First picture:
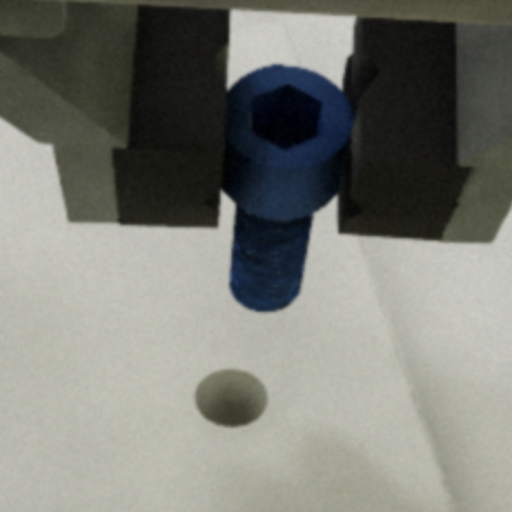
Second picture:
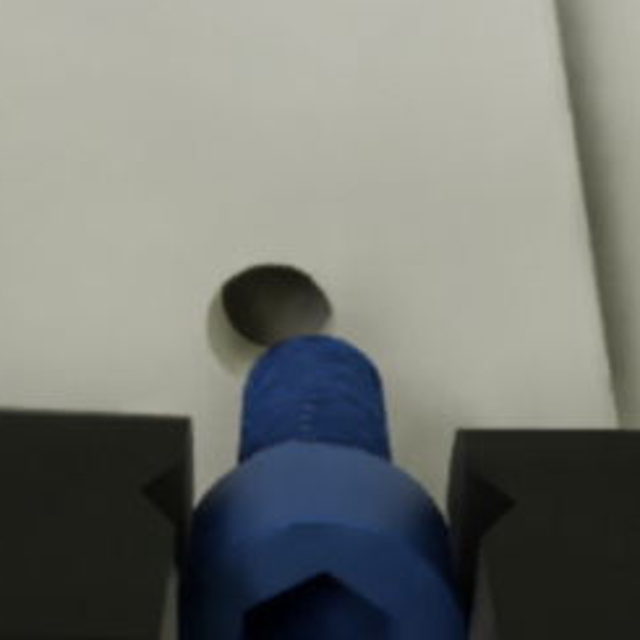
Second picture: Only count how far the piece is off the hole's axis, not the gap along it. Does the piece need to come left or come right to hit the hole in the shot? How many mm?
Left, 3.3 mm
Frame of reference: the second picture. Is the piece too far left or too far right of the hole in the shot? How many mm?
Right, 3.3 mm
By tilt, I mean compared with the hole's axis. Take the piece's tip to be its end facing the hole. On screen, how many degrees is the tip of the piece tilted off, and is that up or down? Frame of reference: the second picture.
9°, up
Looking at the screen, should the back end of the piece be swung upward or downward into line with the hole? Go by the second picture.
upward
